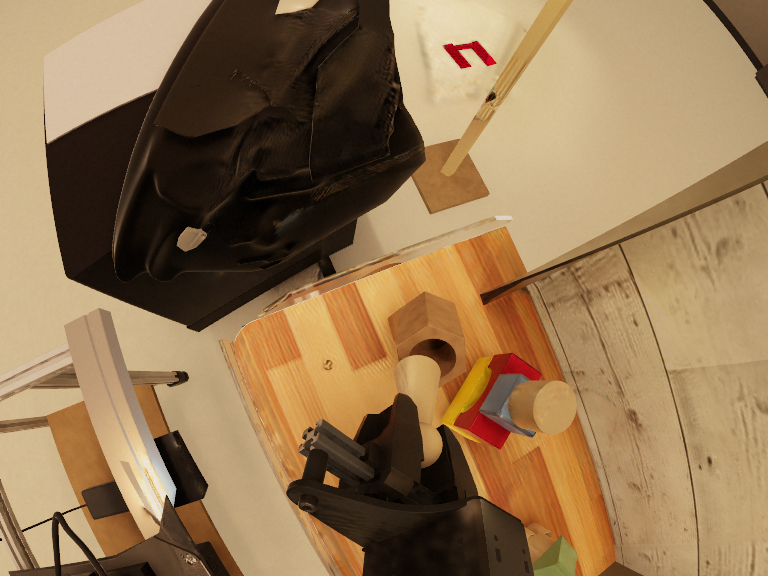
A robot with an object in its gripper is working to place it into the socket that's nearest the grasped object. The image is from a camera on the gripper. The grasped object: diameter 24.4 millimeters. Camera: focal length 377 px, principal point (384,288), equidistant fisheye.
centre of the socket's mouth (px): (432,359)
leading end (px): (417,373)
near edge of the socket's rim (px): (431,338)
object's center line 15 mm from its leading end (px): (417,392)
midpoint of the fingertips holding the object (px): (411,423)
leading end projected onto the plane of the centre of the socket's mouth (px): (416,357)
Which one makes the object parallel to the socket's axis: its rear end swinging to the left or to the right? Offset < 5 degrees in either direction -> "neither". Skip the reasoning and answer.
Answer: neither
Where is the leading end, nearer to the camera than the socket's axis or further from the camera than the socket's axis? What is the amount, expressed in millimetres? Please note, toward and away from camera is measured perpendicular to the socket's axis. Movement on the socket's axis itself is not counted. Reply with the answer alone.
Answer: nearer, 2.0 mm
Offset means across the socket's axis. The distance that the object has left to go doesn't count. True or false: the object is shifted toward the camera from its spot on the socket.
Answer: True
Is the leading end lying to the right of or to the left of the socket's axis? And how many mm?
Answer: left, 8.7 mm
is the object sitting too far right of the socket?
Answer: no
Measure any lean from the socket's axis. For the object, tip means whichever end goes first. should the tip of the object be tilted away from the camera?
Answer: yes
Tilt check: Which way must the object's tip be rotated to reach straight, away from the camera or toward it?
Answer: The tip must be rotated 5° away from the camera.
